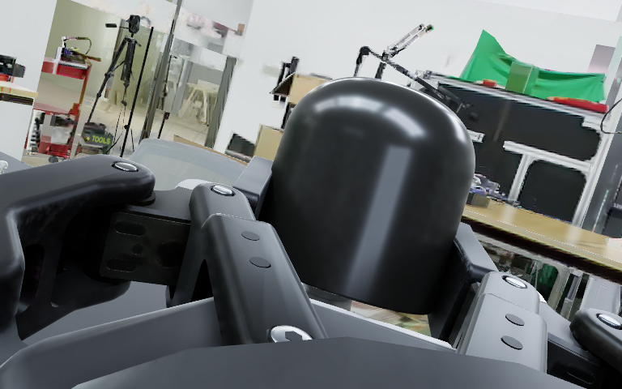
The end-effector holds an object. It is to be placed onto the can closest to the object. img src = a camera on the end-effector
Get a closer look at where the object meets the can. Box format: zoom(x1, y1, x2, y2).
zoom(170, 10, 520, 360)
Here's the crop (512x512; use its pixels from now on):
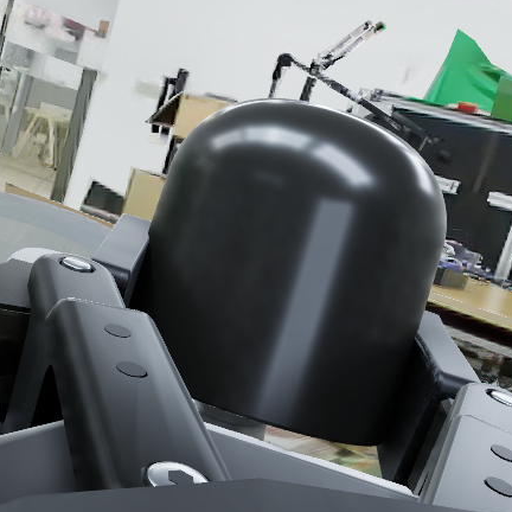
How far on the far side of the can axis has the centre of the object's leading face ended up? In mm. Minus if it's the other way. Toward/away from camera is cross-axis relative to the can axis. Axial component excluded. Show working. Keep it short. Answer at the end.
Bottom at x=244, y=393, can at x=225, y=409
Gap along the axis ≈ 5.0 mm
Pushed straight on, it lands at x=237, y=418
Its miss has a component of 4.5 px toward the camera
Scale that way ≈ 1.59 px/mm
Offset = 4.5 / 1.59 = 2.8 mm
So: -2.8
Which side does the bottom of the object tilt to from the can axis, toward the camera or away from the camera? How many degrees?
toward, 8°
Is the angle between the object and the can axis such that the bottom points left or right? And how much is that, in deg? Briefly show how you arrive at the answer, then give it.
Bottom at x=244, y=393
50 mm back along its center line: x=327, y=135
If it were straight, that would be at x=324, y=130
The difference has a component of 4.7 px right
At about 5.56 px/mm, that's 4.7 / 5.56 = 0.8 mm
Its top leans asin(0.8 / 50) = 1° that way, so its bottom points left
So: left, 1°
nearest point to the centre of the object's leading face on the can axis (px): x=232, y=385
